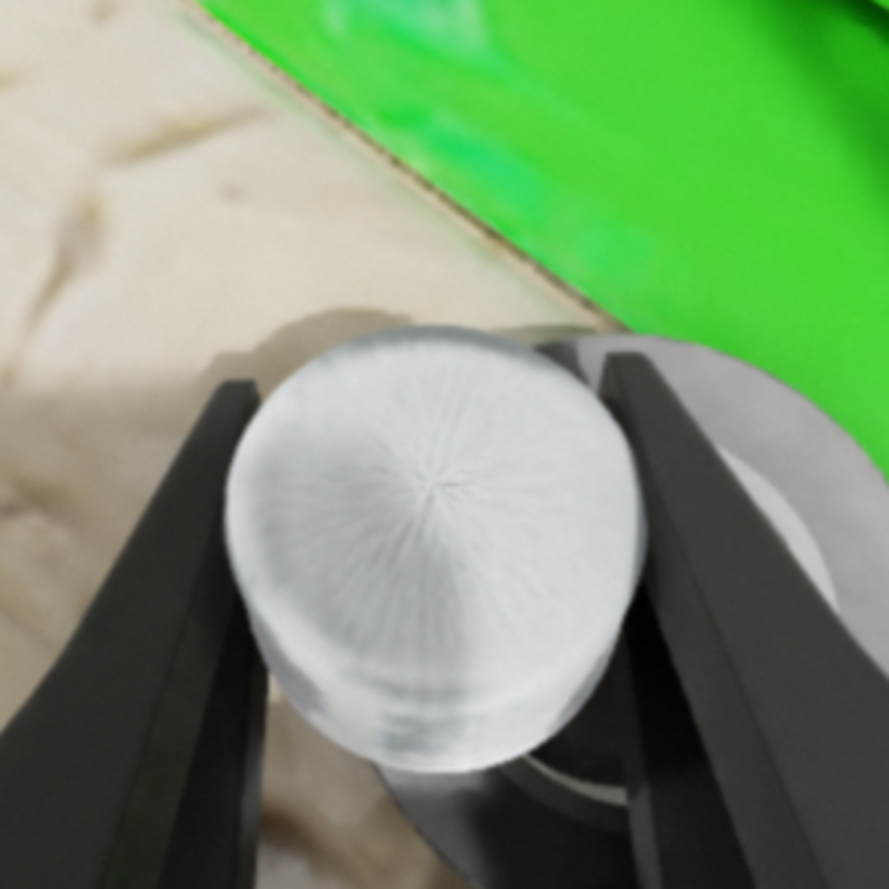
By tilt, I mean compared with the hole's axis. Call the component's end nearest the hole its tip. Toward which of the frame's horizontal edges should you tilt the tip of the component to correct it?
Toward the top edge

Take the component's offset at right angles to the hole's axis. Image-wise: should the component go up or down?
Down

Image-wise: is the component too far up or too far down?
Too far up

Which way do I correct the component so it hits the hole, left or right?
right

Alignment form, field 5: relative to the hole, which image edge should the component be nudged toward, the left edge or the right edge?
Right edge
